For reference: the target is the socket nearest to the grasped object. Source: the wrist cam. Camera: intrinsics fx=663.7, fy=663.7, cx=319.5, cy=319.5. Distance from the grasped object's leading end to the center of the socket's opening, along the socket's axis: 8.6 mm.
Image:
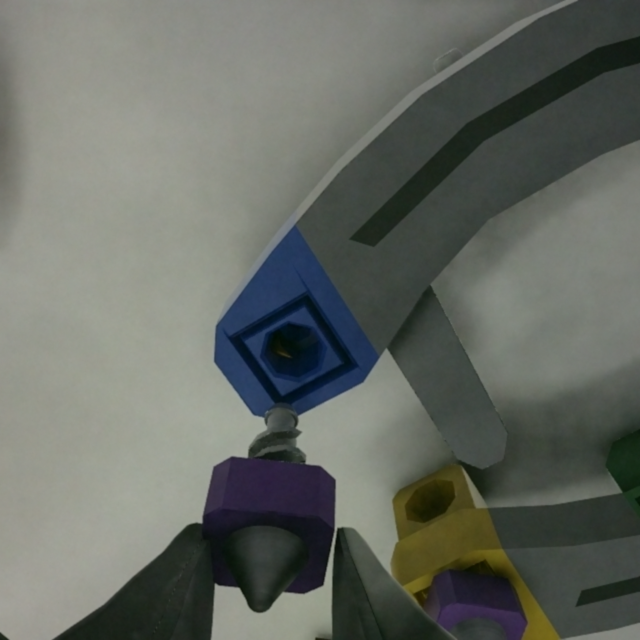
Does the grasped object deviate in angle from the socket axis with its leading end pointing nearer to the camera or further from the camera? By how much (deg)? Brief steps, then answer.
Leading end at [282, 411]
30 mm back along its center line: [268, 532]
If it were straight, that would be at [272, 500]
The difference has a component of 35.5 px further from the camera
At about 4.96 px/mm, that's 35.5 / 4.96 = 7.2 mm
Its back end leans asin(7.2 / 30) = 14° that way, so its leading end points nearer to the camera
So: nearer, 14°

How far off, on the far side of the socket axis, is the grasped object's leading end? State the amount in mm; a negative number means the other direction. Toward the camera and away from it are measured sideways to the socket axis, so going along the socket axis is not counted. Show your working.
Leading end at [282, 411], socket at [293, 352]
Gap along the axis ≈ 8.6 mm
Pushed straight in, it lands at [284, 391]
Its miss has a component of 40.3 px further from the camera
Scale that way ≈ 4.19 px/mm
Offset = 40.3 / 4.19 = 9.6 mm
So: 9.6

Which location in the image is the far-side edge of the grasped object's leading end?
[281, 422]

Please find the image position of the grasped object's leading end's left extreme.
[267, 409]

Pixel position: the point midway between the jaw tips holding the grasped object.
[266, 514]

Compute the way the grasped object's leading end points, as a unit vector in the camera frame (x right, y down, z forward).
[0.04, -0.57, 0.82]

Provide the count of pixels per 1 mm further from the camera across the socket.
4.3
